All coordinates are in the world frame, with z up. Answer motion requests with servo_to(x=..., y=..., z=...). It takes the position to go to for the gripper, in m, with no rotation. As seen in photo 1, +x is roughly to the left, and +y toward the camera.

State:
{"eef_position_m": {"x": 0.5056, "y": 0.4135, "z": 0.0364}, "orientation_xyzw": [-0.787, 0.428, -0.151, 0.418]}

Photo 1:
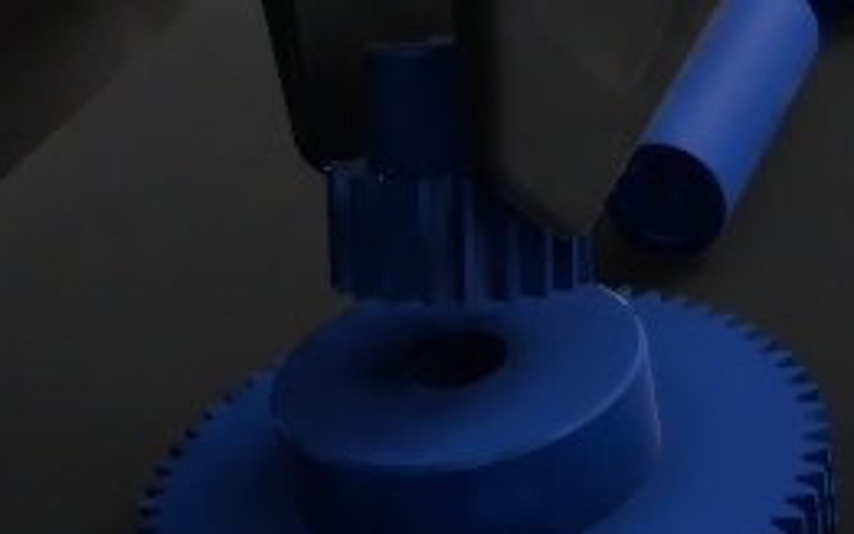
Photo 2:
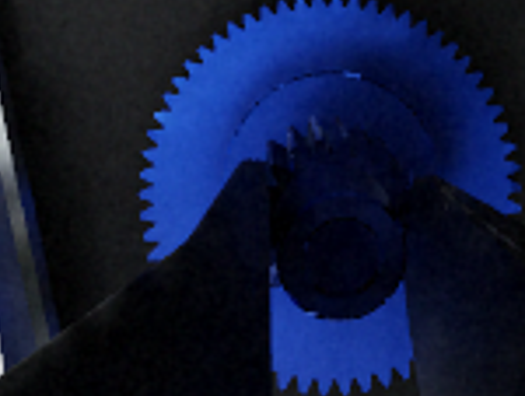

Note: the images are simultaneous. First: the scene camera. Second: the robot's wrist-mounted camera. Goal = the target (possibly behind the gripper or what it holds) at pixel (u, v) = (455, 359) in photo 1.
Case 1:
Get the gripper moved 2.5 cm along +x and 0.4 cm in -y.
servo_to(x=0.5306, y=0.4095, z=0.0364)
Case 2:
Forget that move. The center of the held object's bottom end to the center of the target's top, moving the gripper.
servo_to(x=0.5075, y=0.4136, z=0.0290)
